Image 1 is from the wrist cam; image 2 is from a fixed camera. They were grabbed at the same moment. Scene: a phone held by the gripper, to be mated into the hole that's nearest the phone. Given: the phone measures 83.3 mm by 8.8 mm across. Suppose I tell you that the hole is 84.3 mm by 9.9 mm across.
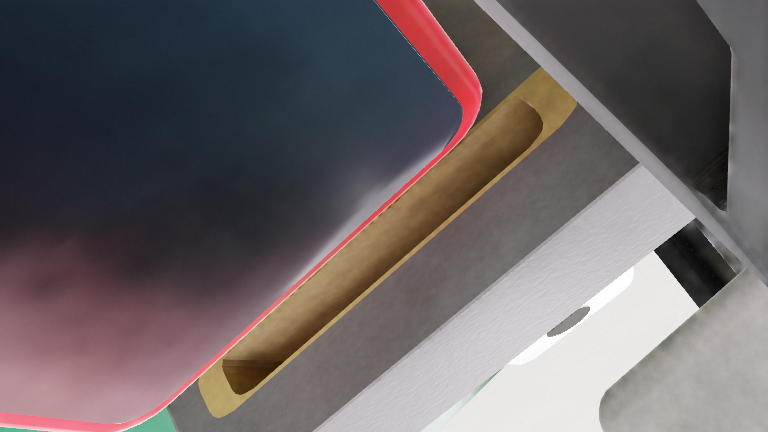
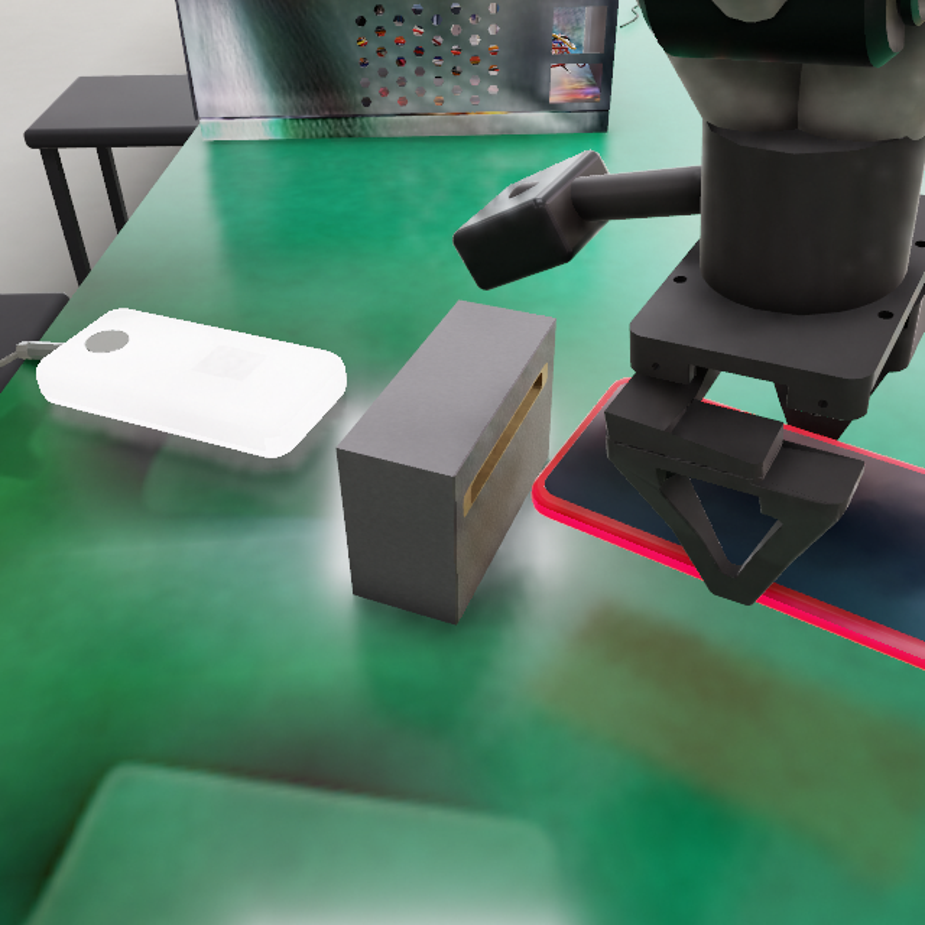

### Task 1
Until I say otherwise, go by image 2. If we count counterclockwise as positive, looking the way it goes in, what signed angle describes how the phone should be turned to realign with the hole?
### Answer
-6°
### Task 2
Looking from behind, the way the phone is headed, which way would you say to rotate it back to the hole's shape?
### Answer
Clockwise.
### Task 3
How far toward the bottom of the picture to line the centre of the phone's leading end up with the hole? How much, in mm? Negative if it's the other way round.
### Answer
4.5
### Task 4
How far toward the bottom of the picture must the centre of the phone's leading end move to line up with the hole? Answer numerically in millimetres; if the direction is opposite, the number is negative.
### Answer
4.5
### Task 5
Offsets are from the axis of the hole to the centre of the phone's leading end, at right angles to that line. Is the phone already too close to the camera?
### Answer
Yes
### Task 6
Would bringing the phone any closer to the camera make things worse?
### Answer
Yes
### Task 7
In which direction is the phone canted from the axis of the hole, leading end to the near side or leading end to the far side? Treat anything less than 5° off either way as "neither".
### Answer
far side
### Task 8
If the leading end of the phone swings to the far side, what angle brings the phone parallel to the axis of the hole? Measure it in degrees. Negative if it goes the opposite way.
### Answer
-8
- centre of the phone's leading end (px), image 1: [298, 264]
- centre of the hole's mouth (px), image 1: [369, 256]
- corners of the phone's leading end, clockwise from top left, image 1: [131, 386], [449, 97], [479, 130], [152, 424]
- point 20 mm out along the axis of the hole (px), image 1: [307, 242]
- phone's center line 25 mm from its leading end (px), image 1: [213, 223]
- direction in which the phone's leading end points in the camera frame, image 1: [0.39, 0.28, 0.88]
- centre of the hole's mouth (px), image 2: [509, 432]
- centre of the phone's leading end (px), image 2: [574, 435]
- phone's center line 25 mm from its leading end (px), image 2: [633, 456]
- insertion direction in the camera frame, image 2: [-0.93, -0.22, 0.30]
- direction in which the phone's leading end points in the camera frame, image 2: [-0.84, -0.33, 0.42]
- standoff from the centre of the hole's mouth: 26.9 mm
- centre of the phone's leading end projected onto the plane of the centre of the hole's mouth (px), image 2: [509, 421]
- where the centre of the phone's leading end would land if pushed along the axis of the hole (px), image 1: [384, 280]
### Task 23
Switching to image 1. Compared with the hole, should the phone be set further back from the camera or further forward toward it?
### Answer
Further back
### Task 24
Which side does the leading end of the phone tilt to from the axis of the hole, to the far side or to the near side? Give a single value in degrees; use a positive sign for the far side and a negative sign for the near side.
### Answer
7
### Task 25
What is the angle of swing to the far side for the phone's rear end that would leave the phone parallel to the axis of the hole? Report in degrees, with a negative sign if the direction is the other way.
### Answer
7
